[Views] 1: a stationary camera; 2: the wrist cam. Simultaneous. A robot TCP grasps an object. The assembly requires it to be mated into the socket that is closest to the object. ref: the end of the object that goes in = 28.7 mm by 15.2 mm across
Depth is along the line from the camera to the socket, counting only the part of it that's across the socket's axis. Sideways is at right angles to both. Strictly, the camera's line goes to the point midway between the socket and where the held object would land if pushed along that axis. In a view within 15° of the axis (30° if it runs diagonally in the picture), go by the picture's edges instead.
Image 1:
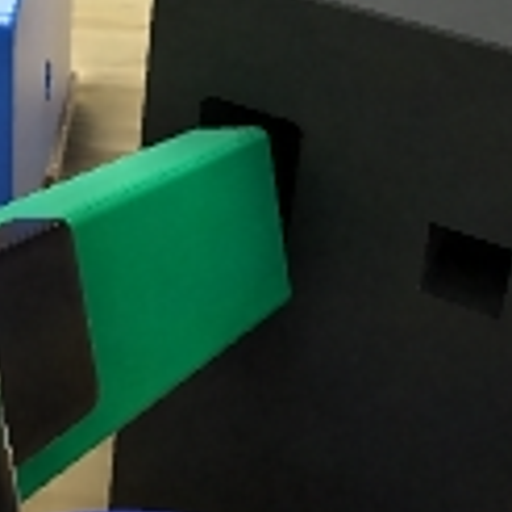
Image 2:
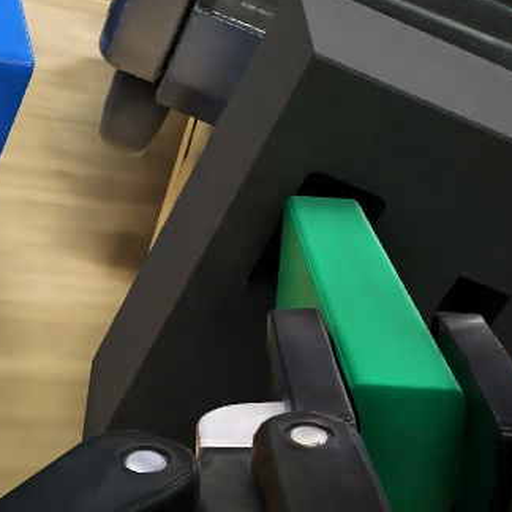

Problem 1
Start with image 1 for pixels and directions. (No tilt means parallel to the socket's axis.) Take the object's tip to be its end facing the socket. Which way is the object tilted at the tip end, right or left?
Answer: Right
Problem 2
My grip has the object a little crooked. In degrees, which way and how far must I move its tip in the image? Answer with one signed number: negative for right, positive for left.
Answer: 10°
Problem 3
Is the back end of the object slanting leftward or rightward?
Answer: It slants leftward.
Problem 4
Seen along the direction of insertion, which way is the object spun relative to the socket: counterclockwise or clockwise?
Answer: It's spun counterclockwise.
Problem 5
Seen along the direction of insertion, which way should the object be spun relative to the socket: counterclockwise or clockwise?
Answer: It should be spun clockwise.
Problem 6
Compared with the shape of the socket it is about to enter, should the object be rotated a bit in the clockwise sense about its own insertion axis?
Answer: Yes
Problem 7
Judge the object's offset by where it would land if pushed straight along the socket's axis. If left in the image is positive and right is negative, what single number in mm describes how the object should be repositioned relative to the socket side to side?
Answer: +2 mm
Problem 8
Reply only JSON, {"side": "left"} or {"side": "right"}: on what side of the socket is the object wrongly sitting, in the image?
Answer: {"side": "right"}
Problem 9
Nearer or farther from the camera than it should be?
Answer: farther
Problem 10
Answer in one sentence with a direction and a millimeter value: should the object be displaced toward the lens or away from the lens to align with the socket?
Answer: It should be displaced 1 mm toward the lens.
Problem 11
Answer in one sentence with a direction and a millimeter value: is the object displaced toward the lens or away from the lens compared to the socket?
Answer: It is displaced 1 mm away from the lens.
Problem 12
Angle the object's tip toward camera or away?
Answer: toward
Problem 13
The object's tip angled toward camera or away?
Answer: away
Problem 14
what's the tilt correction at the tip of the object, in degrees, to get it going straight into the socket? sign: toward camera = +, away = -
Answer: +9°
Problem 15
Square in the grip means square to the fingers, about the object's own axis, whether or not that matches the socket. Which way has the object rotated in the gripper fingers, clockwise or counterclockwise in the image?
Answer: Clockwise
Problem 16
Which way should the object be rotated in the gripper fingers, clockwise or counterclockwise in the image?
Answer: Counterclockwise
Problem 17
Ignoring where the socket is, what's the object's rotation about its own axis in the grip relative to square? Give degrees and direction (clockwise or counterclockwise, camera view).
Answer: 2° clockwise
